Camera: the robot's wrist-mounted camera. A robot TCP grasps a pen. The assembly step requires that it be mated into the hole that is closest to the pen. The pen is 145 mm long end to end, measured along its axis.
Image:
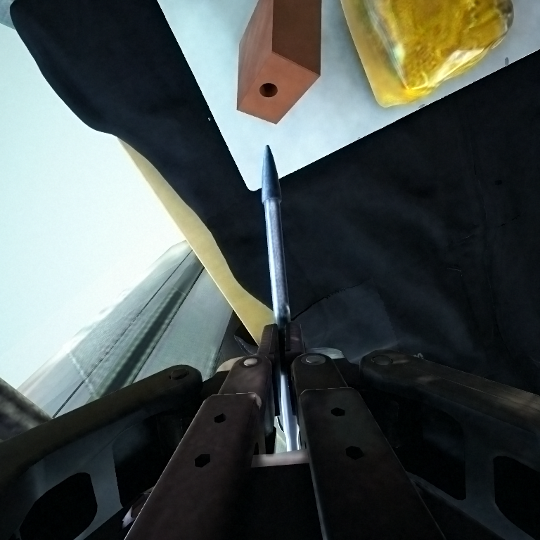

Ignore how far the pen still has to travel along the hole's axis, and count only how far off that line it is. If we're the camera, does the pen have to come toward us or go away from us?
toward us

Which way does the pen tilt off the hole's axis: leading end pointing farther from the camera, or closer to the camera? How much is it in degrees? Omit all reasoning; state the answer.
farther, 4°

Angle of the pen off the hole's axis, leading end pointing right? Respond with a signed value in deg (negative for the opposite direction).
-6

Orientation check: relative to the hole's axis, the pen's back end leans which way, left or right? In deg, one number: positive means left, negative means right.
-6

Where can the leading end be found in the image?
(267, 146)

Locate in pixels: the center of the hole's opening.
(268, 90)

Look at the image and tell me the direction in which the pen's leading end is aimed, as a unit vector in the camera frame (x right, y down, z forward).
[-0.08, -0.99, 0.14]

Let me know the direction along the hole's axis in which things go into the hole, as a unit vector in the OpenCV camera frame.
[0.03, -1.00, 0.06]

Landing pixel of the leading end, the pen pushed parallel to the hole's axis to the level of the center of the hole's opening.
(268, 98)

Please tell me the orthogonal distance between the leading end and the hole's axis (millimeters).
6 mm
